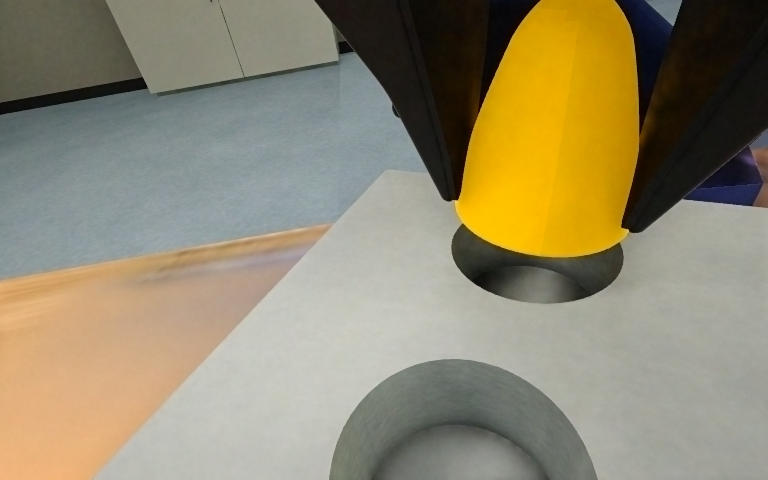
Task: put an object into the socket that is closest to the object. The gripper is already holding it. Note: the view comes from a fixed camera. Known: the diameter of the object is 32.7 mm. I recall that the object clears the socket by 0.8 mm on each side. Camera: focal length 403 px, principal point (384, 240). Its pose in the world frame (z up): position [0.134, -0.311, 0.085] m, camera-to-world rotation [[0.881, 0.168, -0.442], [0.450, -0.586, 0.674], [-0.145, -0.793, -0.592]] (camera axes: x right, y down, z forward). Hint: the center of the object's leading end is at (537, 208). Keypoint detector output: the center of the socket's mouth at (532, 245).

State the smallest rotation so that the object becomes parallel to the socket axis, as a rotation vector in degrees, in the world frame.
[3, -4, 0]

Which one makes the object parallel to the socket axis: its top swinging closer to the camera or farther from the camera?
Closer

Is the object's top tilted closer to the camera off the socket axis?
No

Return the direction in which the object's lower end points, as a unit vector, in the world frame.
[-0.06, -0.05, -1.00]

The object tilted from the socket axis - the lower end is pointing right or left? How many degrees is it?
Left, 4 degrees

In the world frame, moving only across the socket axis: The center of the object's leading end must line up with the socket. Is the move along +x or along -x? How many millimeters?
-x, 0.4 mm

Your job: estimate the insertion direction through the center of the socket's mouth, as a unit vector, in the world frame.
[0.00, 0.00, -1.00]

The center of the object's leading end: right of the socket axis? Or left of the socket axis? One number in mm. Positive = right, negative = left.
+0.4

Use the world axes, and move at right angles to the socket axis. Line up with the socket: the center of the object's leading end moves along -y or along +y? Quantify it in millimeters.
-y, 0.2 mm

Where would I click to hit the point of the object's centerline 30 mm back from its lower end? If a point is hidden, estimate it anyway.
(567, 45)

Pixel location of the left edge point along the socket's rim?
(452, 238)

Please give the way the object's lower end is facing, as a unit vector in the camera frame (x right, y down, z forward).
[0.07, 0.81, 0.58]

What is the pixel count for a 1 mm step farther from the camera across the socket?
2.9

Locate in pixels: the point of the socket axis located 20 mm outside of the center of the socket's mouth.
(540, 160)

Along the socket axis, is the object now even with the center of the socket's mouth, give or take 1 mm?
No

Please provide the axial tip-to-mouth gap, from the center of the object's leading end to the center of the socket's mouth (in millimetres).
9.2 mm

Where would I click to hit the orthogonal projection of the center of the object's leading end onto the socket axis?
(535, 209)

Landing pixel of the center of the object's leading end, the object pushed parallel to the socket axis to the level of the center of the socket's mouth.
(534, 244)

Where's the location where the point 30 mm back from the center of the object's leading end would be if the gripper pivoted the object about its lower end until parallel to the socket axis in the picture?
(553, 47)
